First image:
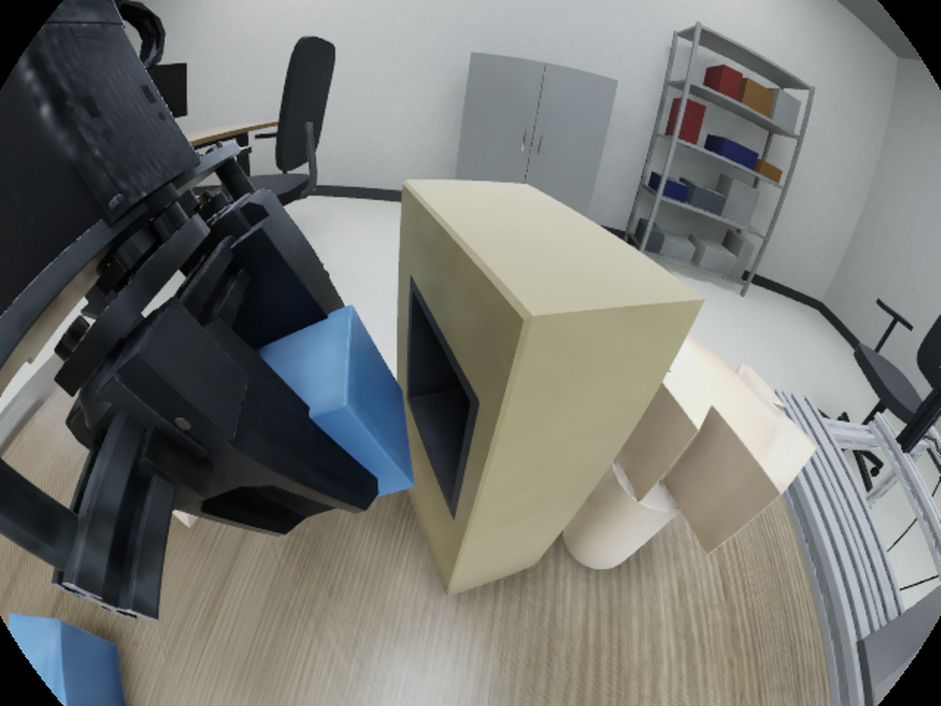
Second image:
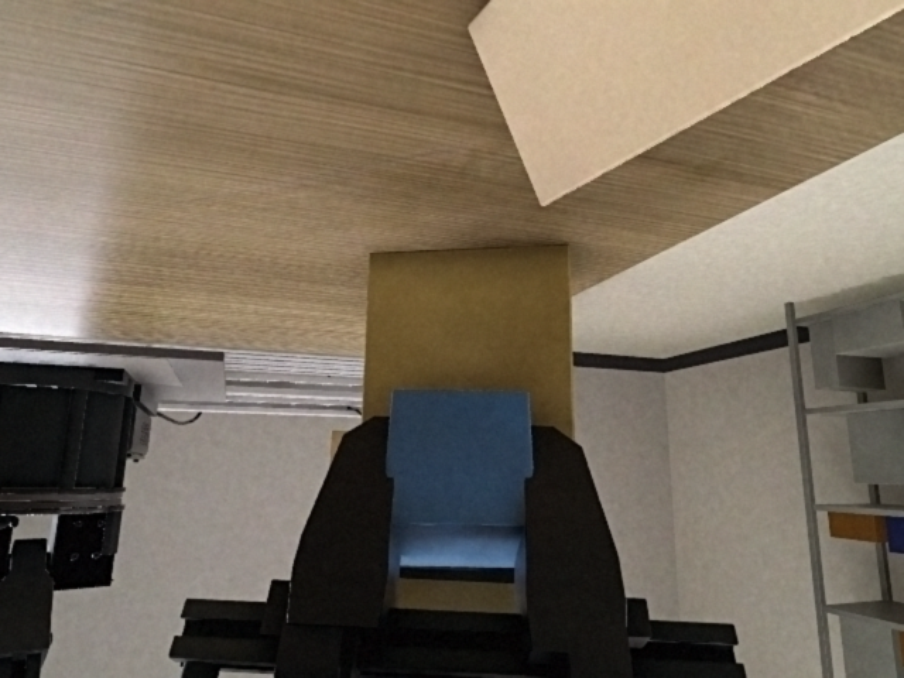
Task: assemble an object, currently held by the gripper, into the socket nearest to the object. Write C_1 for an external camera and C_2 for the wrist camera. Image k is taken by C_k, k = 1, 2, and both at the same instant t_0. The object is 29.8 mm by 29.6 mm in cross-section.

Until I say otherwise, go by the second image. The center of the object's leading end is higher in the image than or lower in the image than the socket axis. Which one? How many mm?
Lower, 0.3 mm

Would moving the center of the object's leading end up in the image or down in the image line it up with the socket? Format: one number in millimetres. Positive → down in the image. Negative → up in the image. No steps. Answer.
-0.3

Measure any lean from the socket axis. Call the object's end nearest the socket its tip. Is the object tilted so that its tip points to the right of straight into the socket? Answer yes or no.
no

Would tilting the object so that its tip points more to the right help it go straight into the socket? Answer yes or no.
yes

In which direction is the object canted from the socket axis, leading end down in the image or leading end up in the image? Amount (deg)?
Down, 23 degrees

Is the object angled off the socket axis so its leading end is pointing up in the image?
No

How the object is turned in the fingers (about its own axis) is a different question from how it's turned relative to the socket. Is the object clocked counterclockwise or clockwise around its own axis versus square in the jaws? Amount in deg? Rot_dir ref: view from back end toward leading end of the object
Counterclockwise, 1 degree

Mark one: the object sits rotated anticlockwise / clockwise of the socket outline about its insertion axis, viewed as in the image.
anticlockwise

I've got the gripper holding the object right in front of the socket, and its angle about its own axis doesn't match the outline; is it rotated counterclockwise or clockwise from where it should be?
It's rotated 2° counterclockwise from where it should be.
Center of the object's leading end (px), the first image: (381, 395)
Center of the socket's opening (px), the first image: (430, 400)
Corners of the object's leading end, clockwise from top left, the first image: (352, 302), (402, 389), (415, 487), (346, 403)
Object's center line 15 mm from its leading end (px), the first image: (321, 415)
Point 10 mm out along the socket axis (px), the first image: (384, 408)
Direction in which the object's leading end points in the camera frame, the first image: [0.94, -0.33, -0.02]
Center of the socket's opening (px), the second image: (450, 501)
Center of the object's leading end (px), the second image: (458, 504)
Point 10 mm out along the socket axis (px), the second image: (443, 503)
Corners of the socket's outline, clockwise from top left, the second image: (389, 435), (515, 436), (516, 572), (384, 566)
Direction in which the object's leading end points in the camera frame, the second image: [0.00, 0.57, 0.82]
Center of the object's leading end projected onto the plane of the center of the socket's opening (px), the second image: (464, 502)
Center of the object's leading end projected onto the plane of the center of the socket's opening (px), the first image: (425, 387)

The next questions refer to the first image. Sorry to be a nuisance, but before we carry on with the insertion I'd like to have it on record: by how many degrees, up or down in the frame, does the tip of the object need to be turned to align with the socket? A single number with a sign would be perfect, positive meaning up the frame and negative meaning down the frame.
-9°

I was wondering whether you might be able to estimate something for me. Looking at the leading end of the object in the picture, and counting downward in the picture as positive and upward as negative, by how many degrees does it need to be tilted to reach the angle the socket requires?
+9°
